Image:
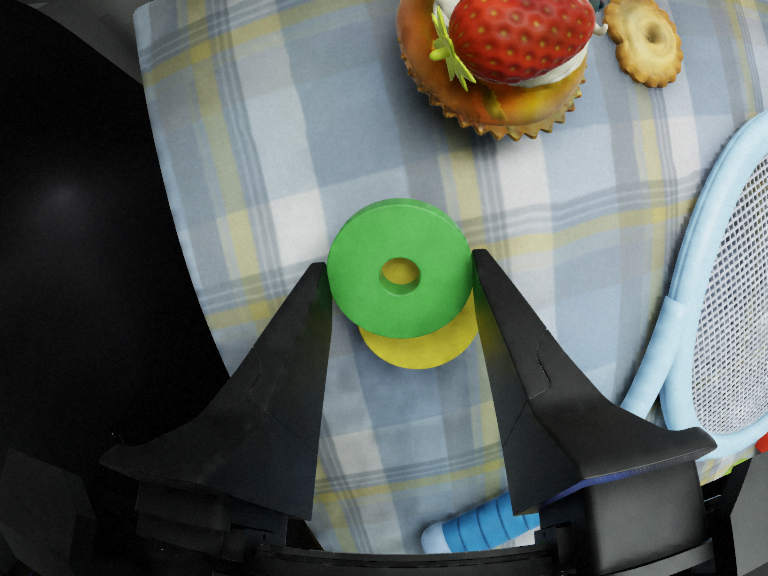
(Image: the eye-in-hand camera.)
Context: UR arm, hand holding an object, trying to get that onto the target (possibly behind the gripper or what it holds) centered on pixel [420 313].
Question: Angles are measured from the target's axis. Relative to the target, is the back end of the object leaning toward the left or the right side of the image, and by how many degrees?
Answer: Toward the left side, 8 degrees
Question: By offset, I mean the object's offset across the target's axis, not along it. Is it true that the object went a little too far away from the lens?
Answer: No
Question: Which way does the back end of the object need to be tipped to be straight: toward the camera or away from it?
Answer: The back end needs to be tipped toward the camera.
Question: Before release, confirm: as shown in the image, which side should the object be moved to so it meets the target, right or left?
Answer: Right
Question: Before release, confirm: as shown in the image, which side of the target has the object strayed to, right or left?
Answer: Left
